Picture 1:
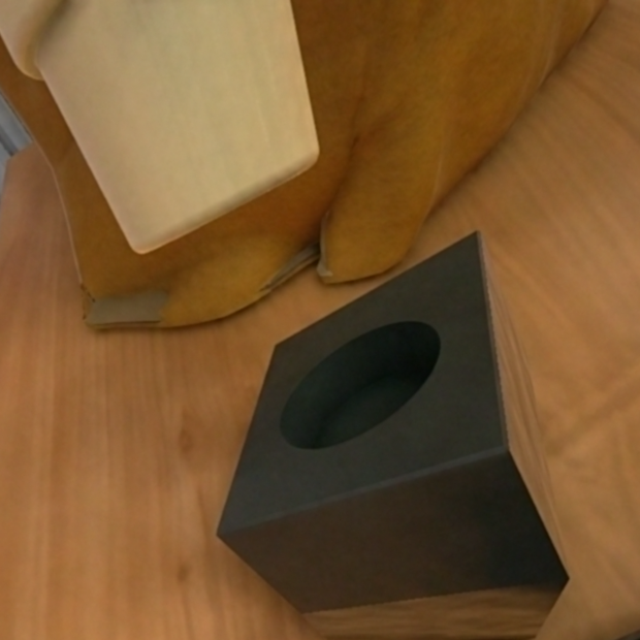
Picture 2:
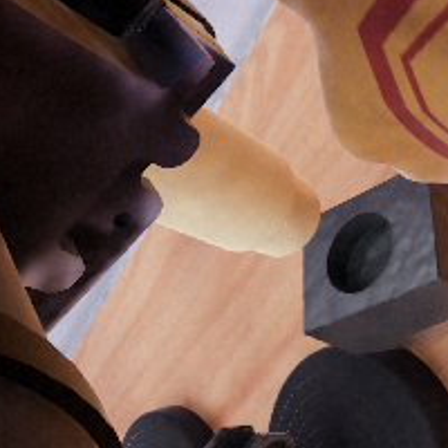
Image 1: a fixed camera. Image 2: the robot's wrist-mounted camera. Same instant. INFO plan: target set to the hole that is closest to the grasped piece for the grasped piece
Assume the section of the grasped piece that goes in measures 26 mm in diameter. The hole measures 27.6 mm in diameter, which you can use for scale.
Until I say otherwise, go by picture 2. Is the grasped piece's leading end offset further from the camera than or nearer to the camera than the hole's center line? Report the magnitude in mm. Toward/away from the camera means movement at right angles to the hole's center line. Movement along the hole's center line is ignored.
further, 2.0 mm
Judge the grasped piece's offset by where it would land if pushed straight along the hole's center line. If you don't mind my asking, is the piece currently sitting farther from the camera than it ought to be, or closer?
farther
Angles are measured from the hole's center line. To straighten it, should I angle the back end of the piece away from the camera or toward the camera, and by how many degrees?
Away from the camera, 17 degrees
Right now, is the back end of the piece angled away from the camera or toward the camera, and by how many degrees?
Toward the camera, 17 degrees
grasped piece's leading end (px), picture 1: [224, 211]
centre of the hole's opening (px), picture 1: [351, 383]
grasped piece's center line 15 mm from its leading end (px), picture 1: [172, 64]
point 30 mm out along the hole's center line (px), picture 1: [241, 214]
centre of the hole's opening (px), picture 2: [359, 252]
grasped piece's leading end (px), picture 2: [285, 216]
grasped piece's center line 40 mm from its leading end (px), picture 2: [208, 179]
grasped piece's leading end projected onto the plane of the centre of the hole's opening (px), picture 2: [354, 252]
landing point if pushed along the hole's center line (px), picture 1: [346, 393]
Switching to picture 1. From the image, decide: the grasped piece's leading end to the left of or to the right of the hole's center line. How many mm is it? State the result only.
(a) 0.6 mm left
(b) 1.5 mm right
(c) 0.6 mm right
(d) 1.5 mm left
d
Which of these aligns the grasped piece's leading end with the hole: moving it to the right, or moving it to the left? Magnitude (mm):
right, 1.5 mm
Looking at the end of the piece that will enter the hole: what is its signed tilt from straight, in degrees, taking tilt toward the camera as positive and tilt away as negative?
7°
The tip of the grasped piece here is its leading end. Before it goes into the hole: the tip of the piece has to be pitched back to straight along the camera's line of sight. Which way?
Away from the lens
